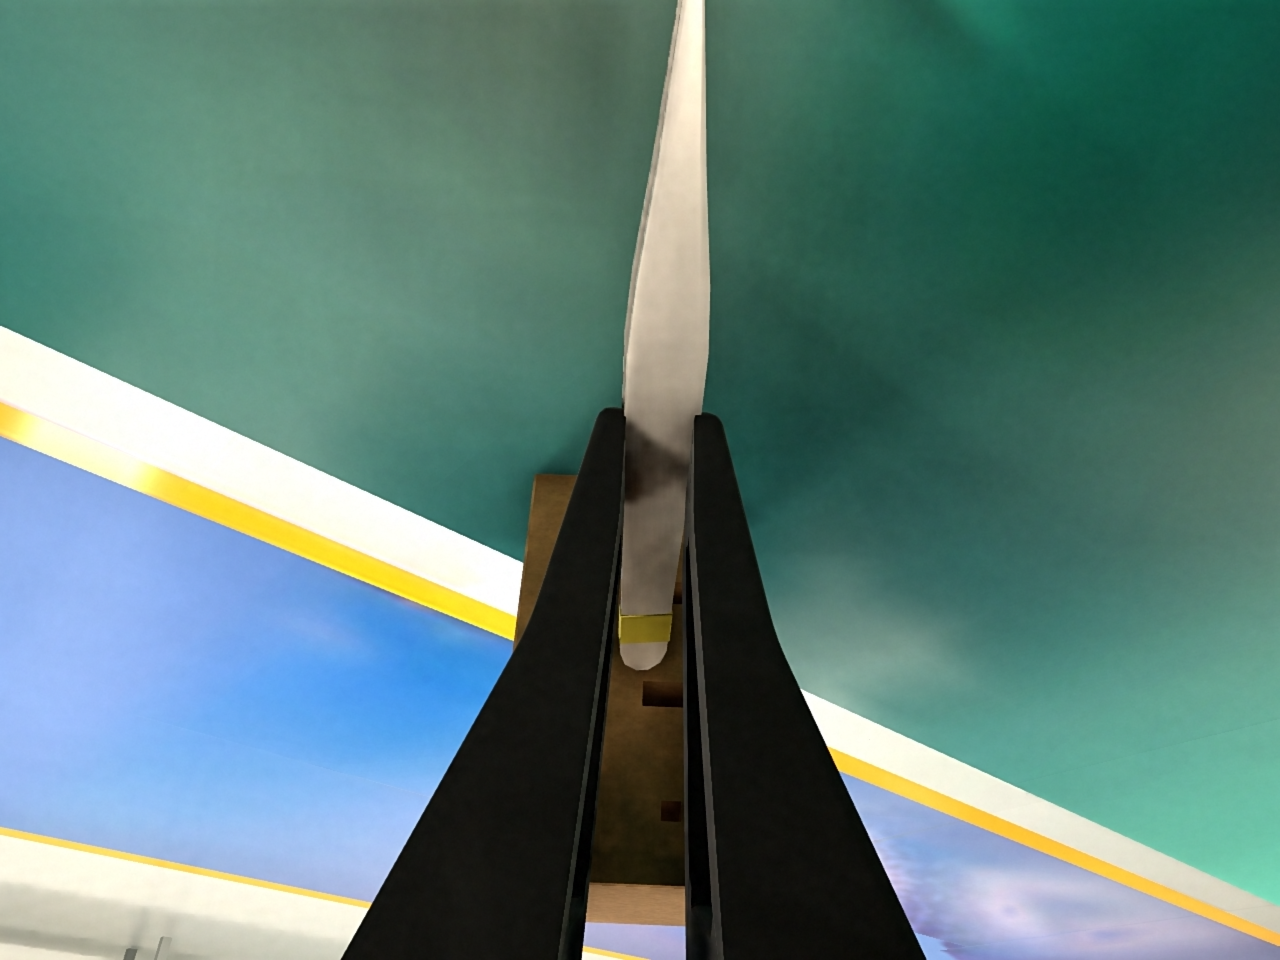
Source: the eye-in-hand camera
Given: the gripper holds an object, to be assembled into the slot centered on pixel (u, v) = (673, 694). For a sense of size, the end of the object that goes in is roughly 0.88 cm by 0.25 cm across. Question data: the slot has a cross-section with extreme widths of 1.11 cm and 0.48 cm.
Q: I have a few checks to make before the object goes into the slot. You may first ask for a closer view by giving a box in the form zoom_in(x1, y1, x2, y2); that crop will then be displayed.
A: zoom_in(540, 530, 720, 710)
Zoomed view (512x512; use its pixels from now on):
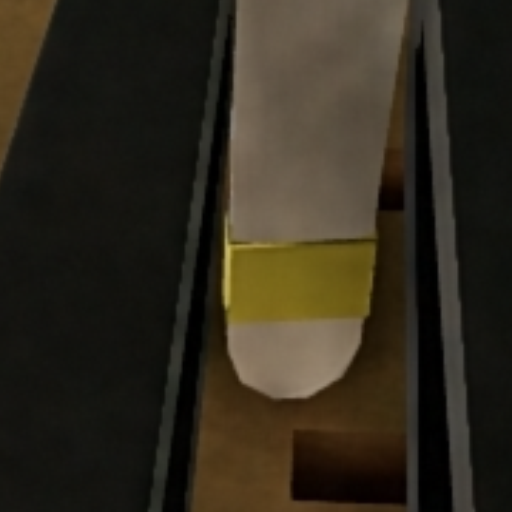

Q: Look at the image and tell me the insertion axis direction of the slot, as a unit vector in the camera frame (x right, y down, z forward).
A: [-0.01, 0.58, 0.81]

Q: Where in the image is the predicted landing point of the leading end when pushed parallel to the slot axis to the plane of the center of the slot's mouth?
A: (289, 395)

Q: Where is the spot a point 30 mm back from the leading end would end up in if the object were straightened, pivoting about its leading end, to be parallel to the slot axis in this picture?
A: (297, 149)

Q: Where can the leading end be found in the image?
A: (290, 383)

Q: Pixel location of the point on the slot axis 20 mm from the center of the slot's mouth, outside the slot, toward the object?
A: (392, 327)

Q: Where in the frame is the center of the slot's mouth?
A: (379, 468)

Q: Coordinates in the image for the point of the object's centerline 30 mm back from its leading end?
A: (304, 121)

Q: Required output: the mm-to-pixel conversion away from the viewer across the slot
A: 14.8

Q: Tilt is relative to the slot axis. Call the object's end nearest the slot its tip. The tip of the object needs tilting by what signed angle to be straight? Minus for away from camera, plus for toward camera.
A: -4°

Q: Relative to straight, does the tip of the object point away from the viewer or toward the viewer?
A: toward

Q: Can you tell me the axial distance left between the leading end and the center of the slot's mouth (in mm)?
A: 2 mm

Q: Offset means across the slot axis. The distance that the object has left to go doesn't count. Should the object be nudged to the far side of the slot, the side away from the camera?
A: No

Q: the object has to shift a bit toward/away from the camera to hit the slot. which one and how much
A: toward, 5 mm

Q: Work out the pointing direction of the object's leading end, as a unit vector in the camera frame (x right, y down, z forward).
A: [-0.02, 0.63, 0.78]

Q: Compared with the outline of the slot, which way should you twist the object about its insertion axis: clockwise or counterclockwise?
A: Twist it clockwise.

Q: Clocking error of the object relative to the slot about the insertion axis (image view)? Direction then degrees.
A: CCW 6 deg
